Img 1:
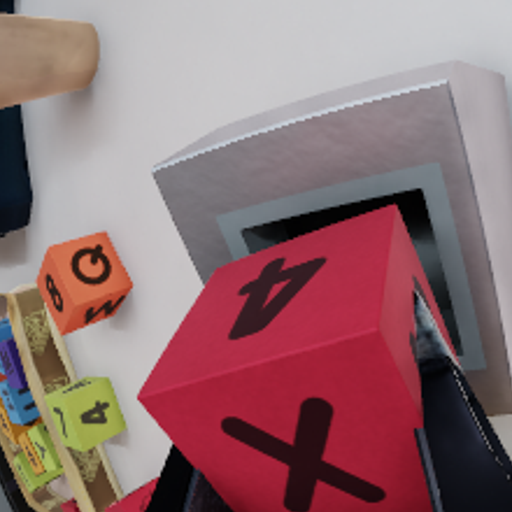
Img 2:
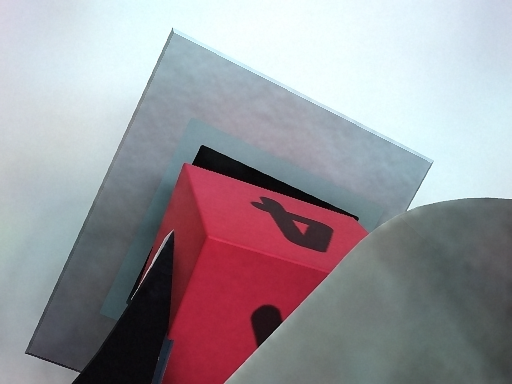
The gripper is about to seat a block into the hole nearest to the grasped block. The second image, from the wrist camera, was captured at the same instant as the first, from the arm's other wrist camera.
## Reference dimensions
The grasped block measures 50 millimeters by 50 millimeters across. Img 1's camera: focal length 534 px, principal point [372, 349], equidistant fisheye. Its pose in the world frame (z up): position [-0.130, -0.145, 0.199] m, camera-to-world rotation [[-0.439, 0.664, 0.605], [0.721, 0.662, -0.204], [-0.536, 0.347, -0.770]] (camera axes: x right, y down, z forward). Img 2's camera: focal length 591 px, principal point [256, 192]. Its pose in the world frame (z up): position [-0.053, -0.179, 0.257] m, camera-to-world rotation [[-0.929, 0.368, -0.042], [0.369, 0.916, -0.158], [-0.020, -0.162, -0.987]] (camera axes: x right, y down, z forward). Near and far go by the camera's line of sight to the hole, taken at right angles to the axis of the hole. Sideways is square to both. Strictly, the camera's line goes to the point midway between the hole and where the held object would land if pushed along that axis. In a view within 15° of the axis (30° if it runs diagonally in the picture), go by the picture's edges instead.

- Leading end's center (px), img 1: [341, 316]
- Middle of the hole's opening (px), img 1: [354, 293]
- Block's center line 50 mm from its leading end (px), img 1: [305, 463]
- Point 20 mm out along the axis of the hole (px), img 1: [337, 334]
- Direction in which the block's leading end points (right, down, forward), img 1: [0.09, -0.61, 0.79]
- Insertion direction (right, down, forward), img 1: [0.18, -0.59, 0.78]
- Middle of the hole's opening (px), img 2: [243, 260]
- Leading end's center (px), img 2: [239, 273]
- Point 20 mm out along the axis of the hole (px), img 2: [252, 287]
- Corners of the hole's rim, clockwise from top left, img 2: [201, 144], [359, 217], [281, 363], [125, 303]
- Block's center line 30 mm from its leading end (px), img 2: [261, 330]
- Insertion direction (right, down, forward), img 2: [-0.14, -0.24, 0.96]
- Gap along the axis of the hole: 9 mm
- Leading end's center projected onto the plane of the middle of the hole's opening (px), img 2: [235, 261]
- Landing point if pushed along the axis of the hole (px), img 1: [348, 298]
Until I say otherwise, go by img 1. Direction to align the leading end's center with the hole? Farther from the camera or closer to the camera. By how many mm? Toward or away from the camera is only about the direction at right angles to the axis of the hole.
Closer, 2 mm
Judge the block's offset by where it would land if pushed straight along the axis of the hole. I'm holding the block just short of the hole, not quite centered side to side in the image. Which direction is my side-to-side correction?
Rightward.
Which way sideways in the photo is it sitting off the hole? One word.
left
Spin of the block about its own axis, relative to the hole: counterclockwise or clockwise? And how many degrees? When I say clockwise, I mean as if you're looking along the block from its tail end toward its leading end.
Counterclockwise, 5°
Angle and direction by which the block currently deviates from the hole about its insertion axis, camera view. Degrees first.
5° counterclockwise
